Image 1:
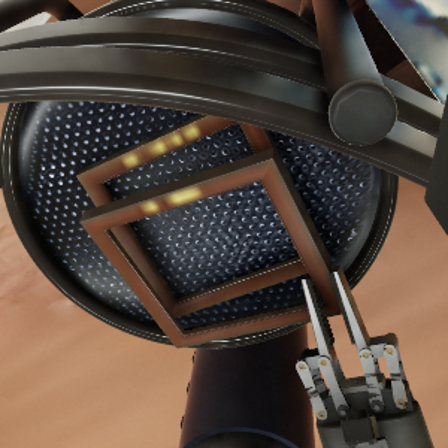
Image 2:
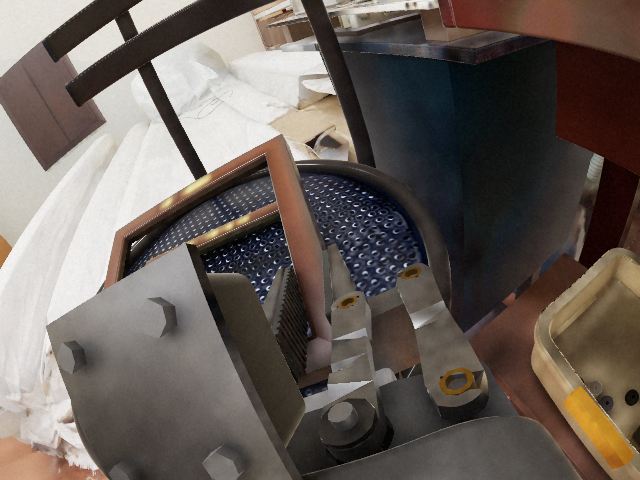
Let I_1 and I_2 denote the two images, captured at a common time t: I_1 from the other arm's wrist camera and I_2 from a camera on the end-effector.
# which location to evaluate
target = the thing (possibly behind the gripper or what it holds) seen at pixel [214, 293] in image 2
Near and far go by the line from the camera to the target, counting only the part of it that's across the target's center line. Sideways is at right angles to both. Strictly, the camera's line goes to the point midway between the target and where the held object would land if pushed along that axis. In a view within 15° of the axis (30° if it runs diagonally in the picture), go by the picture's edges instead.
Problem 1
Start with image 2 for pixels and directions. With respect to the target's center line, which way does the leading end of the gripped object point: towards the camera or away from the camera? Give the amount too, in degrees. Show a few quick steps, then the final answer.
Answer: If it were straight, the gripped object would be seen about 56° from end-on
It's seen about 51° from end-on
Its rear end leans 56 - 51 = 5° towards the camera, so its leading end points away from the camera
Answer: away, 5°
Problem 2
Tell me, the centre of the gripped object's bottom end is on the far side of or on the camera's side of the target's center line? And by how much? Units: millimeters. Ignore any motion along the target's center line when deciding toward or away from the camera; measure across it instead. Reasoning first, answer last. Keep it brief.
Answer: Image 2: leading end at [197, 281], target at [214, 293]
Image 1: leading end at [219, 256], target at [204, 220]
Let g be the gap along the axis, d the offset away from image 2's camera, and s the offset to the right in image 2
s ≈ -3.9 mm
In image 2 it looks 13.6 mm out along the axis: 0.79 g + 0.61 d + 0.01 s = 13.6
In image 1 it looks 19.4 mm across the axis (right is positive): -0.91 d + 0.41 s = 19.4
Solving: g = 35.1 mm, d = -23.1 mm
Answer: camera's side, 23.1 mm
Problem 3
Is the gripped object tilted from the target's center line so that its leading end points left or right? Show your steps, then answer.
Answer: Leading end at [197, 281]
10 mm back along its center line: [187, 274]
If it were straight, that would be at [188, 271]
The difference has a component of 2.5 px left
At about 1.53 px/mm, that's 2.5 / 1.53 = 1.6 mm
Its rear end leans asin(1.6 / 10) = 9° that way, so its leading end points right
Answer: right
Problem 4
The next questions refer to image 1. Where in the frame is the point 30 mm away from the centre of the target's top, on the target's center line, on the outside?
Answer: [200, 237]
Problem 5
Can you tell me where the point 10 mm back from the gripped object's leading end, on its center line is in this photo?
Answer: [217, 264]
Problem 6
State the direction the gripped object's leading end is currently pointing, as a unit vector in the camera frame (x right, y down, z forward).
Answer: [0.14, -0.62, 0.77]
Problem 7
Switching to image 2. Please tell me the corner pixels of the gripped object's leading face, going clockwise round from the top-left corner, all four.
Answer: [125, 240], [289, 146], [367, 363], [108, 437]
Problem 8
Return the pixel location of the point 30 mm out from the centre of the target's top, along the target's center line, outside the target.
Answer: [193, 268]
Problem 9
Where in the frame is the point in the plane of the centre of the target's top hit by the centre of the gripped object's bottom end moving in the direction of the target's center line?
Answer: [223, 311]
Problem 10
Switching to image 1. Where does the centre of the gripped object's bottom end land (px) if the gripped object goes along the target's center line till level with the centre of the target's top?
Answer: [222, 236]
